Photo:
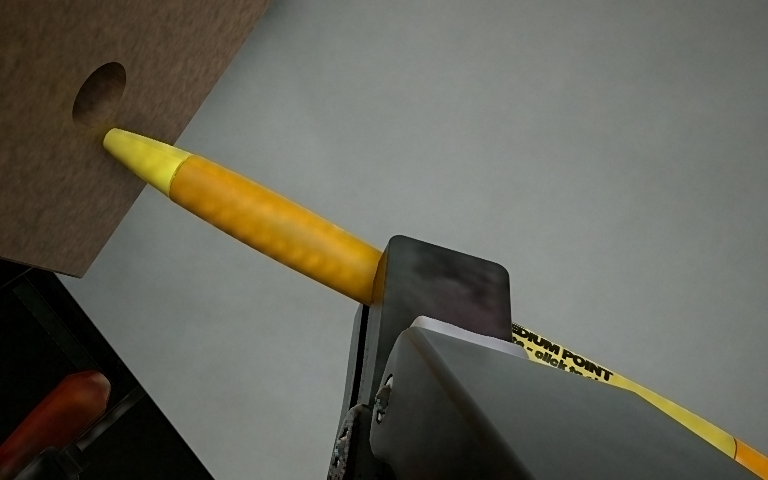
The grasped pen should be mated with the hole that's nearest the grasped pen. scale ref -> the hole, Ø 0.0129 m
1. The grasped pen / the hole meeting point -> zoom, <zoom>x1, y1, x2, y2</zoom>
<zoom>20, 40, 310, 330</zoom>
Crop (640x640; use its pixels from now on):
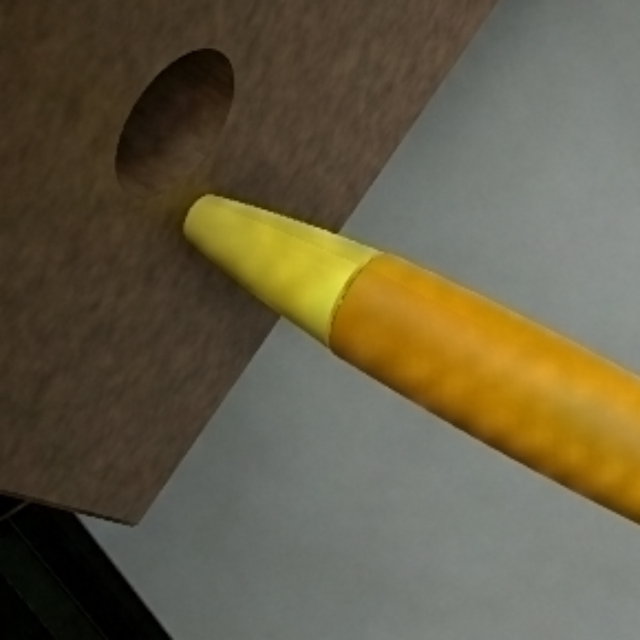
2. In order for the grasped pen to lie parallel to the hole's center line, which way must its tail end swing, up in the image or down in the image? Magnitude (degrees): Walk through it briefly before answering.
Leading end at [198, 216]
30 mm back along its center line: [515, 385]
If it were straight, that would be at [498, 408]
The difference has a component of 28.1 px up in the image
At about 12.54 px/mm, that's 28.1 / 12.54 = 2.2 mm
Its tail end leans asin(2.2 / 30) = 4° that way, so its leading end points down in the image
So: 4° down
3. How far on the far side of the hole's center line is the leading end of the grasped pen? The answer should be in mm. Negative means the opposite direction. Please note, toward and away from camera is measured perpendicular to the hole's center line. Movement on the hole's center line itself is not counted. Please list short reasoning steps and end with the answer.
Leading end at [198, 216], hole at [176, 124]
Gap along the axis ≈ 0.4 mm
Pushed straight in, it lands at [193, 213]
Its miss has a component of 63.5 px farther from the camera
Scale that way ≈ 6.35 px/mm
Offset = 63.5 / 6.35 = 10.0 mm
So: 10.0
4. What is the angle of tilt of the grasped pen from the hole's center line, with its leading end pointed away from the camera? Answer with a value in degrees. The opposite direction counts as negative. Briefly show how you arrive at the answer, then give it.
Leading end at [198, 216]
30 mm back along its center line: [515, 385]
If it were straight, that would be at [498, 408]
The difference has a component of 2.8 px farther from the camera
At about 3.48 px/mm, that's 2.8 / 3.48 = 0.8 mm
Its tail end leans asin(0.8 / 30) = 2° that way, so its leading end points closer to the camera
So: -2
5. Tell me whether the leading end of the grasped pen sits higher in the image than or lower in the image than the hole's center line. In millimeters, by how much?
5.2 mm lower
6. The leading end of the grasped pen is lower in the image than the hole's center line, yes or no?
yes
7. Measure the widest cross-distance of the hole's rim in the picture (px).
169
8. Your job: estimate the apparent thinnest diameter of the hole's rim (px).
88
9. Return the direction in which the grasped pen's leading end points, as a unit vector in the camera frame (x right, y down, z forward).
[-0.88, -0.47, 0.09]
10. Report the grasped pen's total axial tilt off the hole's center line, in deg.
5
